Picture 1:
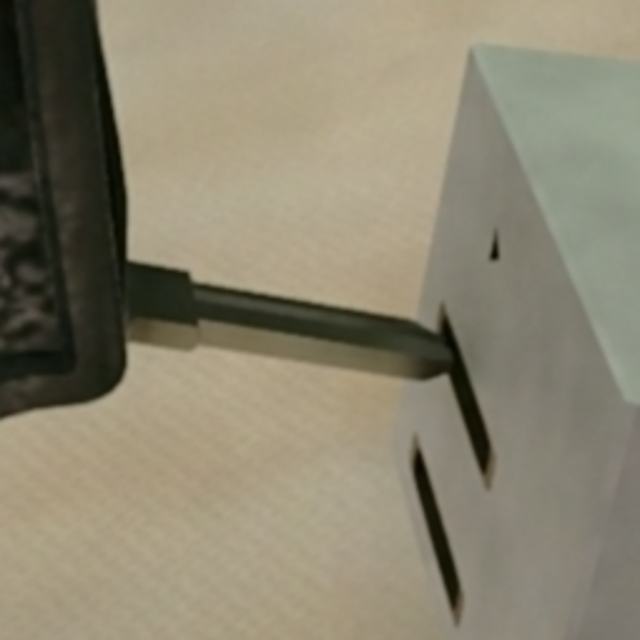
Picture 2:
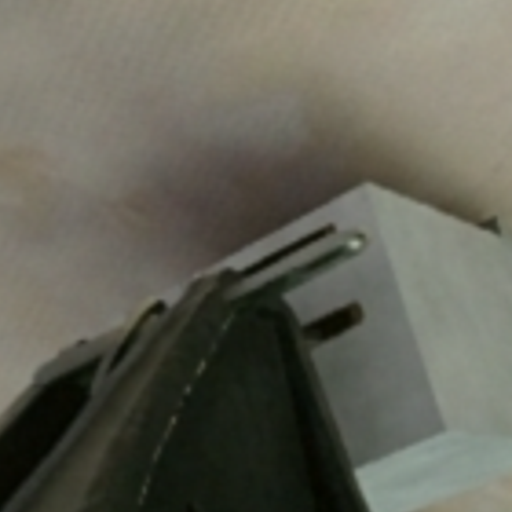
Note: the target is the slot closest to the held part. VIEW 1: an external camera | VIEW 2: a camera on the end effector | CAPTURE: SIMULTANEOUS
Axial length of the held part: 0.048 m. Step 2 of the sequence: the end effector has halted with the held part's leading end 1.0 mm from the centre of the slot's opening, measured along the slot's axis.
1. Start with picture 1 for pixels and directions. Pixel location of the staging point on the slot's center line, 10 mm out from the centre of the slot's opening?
(323, 383)

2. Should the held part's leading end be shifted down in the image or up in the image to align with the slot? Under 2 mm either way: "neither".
down

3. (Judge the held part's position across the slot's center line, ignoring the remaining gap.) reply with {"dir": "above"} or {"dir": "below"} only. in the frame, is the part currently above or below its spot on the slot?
{"dir": "above"}

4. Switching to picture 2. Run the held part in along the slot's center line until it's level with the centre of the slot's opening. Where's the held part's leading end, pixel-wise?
(315, 344)

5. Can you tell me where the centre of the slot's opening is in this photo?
(297, 341)

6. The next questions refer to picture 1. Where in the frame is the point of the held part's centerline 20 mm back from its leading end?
(166, 307)

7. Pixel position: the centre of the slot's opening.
(463, 392)

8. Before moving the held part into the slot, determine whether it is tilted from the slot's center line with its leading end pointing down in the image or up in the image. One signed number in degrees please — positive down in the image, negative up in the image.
+5

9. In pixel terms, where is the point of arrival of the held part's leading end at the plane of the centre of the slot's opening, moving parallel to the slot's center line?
(461, 355)

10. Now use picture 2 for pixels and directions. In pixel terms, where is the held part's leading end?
(311, 343)

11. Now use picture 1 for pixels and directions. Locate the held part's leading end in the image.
(447, 354)

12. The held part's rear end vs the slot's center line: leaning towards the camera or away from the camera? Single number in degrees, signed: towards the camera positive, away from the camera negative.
+3

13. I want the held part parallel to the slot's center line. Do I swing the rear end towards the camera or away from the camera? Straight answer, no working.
away

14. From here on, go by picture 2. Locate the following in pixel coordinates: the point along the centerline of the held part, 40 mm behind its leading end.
(120, 341)

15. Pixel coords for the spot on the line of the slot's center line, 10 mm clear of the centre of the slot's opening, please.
(254, 333)

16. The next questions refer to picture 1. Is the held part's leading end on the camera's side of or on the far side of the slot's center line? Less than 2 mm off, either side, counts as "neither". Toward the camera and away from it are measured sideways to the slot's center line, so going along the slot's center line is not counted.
neither

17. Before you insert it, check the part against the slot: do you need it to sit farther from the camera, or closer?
Closer

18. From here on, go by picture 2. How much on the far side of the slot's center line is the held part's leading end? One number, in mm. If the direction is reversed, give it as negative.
-3

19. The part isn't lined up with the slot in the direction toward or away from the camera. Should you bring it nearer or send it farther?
Farther

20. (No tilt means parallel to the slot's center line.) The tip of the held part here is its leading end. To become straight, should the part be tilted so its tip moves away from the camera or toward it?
It should be tilted so its tip moves toward the camera.

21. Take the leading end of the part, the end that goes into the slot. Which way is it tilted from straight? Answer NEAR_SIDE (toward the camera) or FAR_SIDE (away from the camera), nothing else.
FAR_SIDE
